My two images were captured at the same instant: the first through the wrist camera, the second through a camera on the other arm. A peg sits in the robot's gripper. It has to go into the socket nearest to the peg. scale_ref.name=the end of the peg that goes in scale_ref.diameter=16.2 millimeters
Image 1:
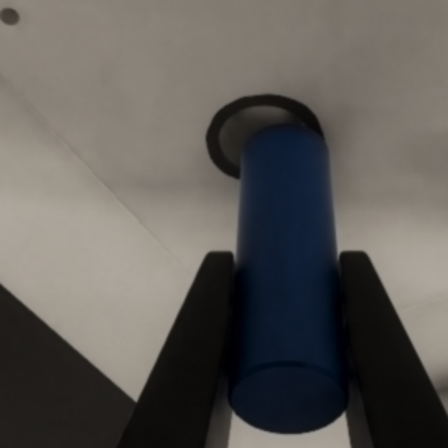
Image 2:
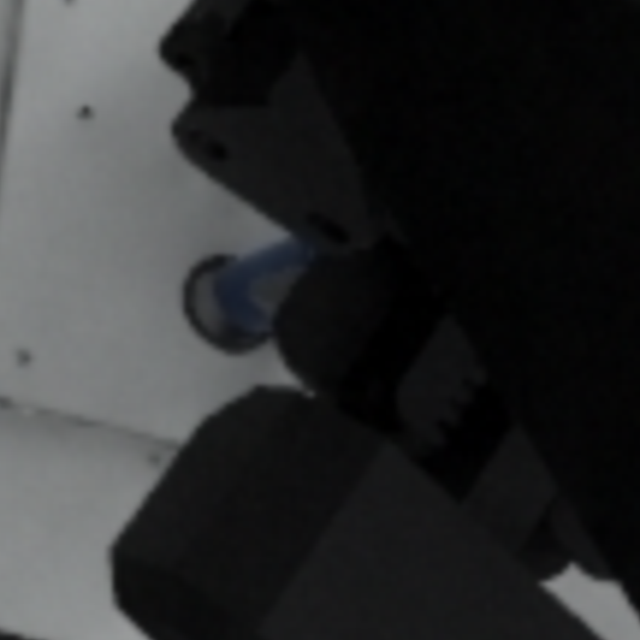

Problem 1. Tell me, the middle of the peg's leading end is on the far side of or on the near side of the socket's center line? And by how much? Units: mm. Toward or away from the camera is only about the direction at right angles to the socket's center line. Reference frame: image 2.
Far side, 4.1 mm
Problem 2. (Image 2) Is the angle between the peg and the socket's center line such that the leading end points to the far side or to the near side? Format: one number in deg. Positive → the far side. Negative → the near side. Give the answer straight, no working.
0.0
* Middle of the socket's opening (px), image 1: [264, 142]
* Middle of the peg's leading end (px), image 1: [285, 155]
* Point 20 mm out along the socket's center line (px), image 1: [261, 220]
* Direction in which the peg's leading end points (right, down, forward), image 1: [0.04, -0.56, 0.82]
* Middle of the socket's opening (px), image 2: [230, 304]
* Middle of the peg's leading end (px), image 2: [249, 295]
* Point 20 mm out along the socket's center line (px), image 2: [265, 291]
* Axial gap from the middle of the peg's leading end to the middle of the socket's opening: 1.9 mm
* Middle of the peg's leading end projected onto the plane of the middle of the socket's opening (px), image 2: [245, 296]
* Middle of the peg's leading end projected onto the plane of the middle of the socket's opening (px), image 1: [285, 148]
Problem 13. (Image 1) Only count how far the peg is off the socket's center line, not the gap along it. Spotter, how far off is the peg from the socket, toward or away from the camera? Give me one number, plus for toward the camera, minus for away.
-1.5 mm
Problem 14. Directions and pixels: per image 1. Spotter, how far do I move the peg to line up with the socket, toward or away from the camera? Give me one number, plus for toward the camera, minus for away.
+1.5 mm
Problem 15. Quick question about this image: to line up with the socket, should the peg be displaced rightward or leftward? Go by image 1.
It should be displaced leftward.
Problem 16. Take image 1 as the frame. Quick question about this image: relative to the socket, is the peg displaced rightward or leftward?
It's displaced rightward.
